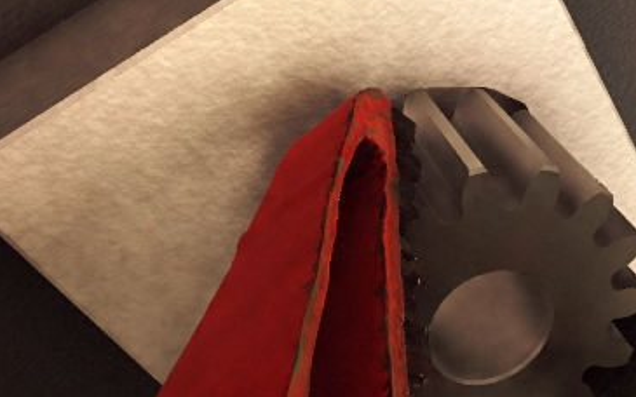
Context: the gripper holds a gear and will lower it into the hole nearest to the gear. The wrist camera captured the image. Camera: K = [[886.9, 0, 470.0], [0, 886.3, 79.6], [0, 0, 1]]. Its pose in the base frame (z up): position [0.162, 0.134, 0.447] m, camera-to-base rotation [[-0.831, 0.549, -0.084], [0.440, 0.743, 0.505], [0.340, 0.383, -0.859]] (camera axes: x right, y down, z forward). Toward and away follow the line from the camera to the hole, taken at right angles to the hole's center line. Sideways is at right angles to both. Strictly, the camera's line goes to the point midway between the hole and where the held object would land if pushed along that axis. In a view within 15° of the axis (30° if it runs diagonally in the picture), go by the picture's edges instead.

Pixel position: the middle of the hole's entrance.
x=436, y=227
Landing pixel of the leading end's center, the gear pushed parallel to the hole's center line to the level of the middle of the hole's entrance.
x=425, y=214
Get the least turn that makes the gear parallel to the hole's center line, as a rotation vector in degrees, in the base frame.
[-3, 0, 0]
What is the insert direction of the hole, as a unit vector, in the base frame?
[0.00, 0.00, -1.00]
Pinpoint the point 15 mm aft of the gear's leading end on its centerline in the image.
x=464, y=281
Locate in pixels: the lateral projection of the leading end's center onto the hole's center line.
x=442, y=236
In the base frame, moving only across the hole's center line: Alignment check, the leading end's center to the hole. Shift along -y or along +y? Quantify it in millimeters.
3.0 mm +y
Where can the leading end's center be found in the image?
x=430, y=223
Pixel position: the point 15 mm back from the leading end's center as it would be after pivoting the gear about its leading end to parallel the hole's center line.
x=466, y=285
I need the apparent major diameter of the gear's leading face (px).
298
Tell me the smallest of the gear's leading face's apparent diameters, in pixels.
247
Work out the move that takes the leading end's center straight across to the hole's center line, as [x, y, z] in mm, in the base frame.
[-0.3, 3.0, 0.0]
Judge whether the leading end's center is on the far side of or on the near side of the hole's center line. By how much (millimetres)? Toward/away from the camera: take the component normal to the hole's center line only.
3.0 mm to the near side
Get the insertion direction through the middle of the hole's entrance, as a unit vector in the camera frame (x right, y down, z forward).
[-0.34, -0.38, 0.86]
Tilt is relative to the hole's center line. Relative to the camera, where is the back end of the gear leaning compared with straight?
Toward the camera
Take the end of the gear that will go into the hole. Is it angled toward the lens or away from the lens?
Away from the lens
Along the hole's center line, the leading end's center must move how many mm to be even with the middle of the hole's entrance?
2.5 mm
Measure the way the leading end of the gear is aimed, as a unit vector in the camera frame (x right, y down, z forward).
[-0.32, -0.34, 0.88]
